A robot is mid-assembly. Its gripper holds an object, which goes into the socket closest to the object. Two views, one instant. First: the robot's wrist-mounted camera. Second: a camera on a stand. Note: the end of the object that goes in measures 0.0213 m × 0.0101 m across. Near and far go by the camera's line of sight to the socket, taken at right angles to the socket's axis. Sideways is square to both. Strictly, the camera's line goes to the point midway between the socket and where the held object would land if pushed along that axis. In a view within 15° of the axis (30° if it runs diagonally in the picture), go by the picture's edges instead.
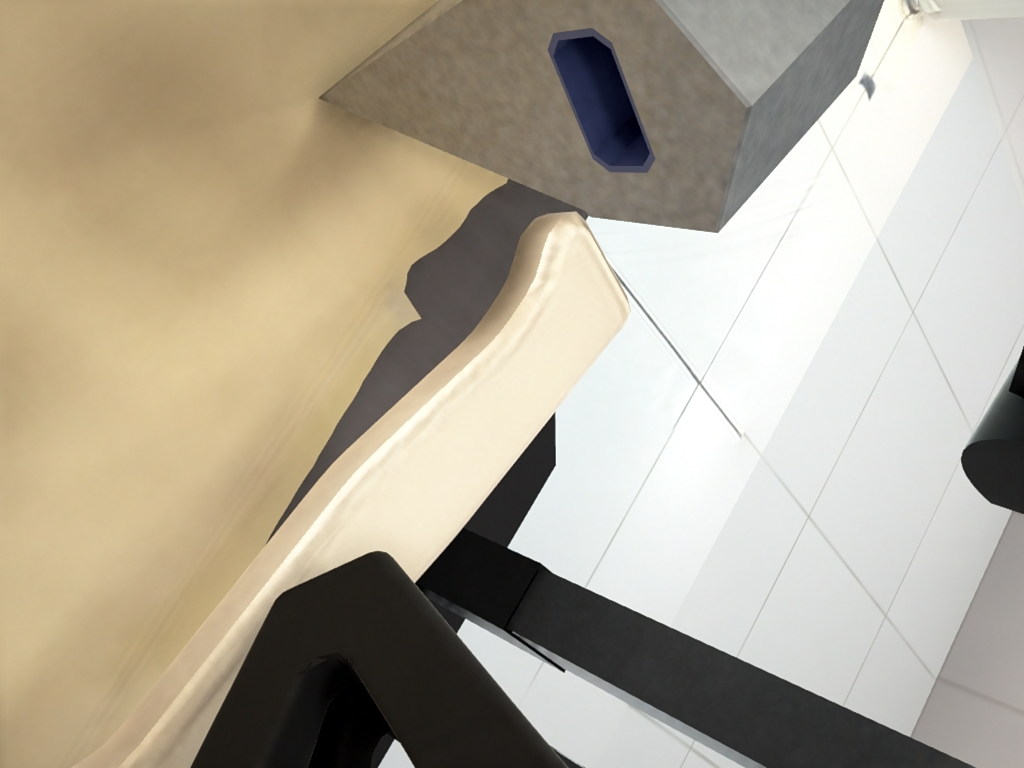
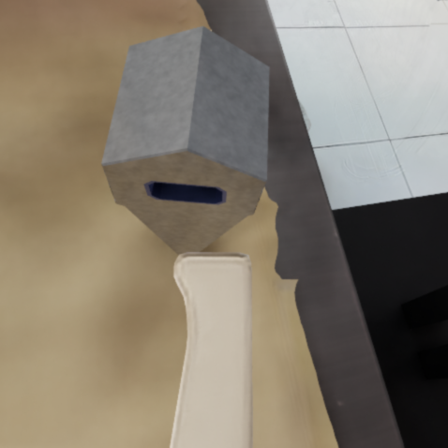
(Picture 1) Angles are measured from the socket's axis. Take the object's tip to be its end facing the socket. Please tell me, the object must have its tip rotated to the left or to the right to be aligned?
To the right.

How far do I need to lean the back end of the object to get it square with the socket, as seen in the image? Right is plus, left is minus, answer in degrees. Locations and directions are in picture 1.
-2°

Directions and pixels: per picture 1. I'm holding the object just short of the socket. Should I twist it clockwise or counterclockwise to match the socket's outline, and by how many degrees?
Clockwise, 5 degrees.

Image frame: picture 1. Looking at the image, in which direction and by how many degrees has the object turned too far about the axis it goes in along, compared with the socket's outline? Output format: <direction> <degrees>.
counterclockwise 5

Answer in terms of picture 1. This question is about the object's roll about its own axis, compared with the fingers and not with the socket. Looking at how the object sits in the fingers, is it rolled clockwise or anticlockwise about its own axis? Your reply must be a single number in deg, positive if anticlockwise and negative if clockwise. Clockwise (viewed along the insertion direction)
+7

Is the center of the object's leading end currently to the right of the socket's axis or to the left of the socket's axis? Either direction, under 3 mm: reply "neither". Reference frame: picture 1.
right

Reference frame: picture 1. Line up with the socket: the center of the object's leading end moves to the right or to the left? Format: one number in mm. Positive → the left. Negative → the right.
+16

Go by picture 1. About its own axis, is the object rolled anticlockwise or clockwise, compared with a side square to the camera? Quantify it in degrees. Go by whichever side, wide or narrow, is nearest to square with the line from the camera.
clockwise, 34°
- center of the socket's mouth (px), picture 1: (601, 104)
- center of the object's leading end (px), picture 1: (593, 259)
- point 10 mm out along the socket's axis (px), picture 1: (563, 141)
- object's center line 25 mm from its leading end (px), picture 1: (490, 376)
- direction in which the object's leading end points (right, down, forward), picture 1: [0.60, -0.70, 0.40]
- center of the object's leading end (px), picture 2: (215, 255)
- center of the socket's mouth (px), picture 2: (186, 193)
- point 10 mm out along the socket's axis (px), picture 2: (183, 221)
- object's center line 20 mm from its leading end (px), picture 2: (211, 330)
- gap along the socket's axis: 24 mm
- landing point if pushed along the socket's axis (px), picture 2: (221, 179)
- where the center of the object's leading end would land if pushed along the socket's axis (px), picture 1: (683, 163)

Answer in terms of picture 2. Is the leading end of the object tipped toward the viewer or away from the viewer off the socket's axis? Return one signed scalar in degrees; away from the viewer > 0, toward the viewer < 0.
+1

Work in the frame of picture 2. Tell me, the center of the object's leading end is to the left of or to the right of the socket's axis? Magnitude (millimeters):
right, 10 mm

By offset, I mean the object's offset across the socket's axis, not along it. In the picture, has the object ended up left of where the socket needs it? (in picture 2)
No
